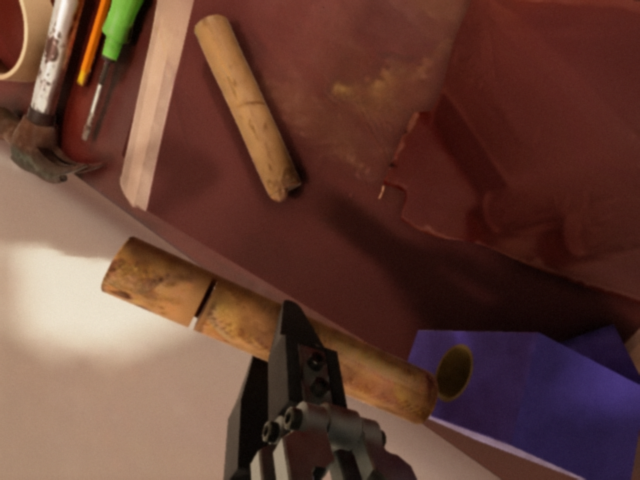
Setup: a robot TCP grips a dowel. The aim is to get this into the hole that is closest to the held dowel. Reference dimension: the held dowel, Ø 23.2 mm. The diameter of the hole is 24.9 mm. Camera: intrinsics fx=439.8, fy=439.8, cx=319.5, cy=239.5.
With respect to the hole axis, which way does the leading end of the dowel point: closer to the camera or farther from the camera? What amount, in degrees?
Farther, 1°

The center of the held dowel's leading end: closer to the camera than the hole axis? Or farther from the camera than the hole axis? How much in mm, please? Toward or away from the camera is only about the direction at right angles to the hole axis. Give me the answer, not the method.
Closer, 10.7 mm

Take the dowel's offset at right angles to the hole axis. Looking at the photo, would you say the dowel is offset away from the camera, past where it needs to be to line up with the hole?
No
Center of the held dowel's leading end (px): (423, 398)
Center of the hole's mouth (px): (453, 372)
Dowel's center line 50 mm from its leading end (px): (324, 354)
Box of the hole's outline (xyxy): [436, 347, 470, 398]
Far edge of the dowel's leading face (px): (411, 391)
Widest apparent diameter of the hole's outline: 53 px
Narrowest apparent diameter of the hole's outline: 30 px
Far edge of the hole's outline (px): (439, 366)
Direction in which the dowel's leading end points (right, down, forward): [0.87, 0.44, 0.21]
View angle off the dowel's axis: 59°
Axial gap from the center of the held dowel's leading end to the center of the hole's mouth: 16.1 mm
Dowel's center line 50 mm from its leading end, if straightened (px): (324, 353)
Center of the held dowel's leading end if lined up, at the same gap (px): (425, 359)
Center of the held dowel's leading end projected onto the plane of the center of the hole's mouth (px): (452, 411)
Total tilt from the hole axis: 1°
